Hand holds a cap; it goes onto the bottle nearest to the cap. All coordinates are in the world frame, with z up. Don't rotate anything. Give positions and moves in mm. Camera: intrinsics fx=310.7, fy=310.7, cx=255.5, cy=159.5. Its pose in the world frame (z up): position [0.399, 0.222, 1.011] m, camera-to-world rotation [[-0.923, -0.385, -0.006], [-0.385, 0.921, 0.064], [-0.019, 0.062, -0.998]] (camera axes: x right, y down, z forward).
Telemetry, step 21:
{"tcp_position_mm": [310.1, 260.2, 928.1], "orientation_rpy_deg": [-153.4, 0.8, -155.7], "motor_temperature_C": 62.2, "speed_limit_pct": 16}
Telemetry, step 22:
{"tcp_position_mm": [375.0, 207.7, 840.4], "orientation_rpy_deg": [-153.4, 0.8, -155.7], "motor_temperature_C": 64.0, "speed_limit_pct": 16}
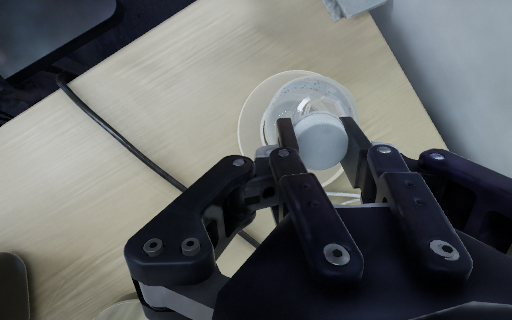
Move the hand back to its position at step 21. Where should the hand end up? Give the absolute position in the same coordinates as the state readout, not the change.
[310.1, 260.2, 928.1]

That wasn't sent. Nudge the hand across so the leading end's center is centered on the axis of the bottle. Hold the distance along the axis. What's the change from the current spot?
[-2.3, -12.6, 0.0]

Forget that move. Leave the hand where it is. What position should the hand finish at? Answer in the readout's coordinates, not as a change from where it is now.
[375.0, 207.7, 840.4]
